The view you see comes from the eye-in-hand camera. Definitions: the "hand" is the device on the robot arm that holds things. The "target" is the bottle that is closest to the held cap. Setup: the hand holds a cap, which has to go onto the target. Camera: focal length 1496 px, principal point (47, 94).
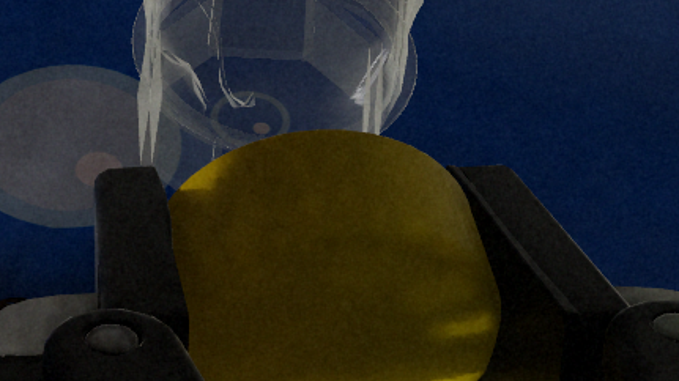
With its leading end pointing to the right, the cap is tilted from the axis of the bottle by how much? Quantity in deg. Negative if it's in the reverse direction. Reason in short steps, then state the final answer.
Leading end at (310, 244)
10 mm back along its center line: (325, 312)
If it were straight, that would be at (306, 315)
The difference has a component of 19.1 px to the right
At about 9.67 px/mm, that's 19.1 / 9.67 = 2.0 mm
Its rear end leans asin(2.0 / 10) = 12° that way, so its leading end points to the left
Answer: -12
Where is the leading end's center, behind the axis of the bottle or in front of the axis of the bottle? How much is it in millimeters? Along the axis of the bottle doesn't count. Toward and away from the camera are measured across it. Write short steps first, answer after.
Leading end at (310, 244), bottle at (257, 138)
Gap along the axis ≈ 16.8 mm
Pushed straight on, it lands at (315, 136)
Its miss has a component of 6.1 px toward the viewer
Scale that way ≈ 5.95 px/mm
Offset = 6.1 / 5.95 = 1.0 mm
Answer: 1.0 mm in front
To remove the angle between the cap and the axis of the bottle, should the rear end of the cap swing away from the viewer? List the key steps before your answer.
Leading end at (310, 244)
10 mm back along its center line: (325, 312)
If it were straight, that would be at (306, 315)
The difference has a component of 3.0 px toward the viewer
At about 5.96 px/mm, that's 3.0 / 5.96 = 0.5 mm
Its rear end leans asin(0.5 / 10) = 3° that way, so its leading end points away from the viewer
Answer: Yes
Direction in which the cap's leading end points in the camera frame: [-0.03, -0.65, 0.76]
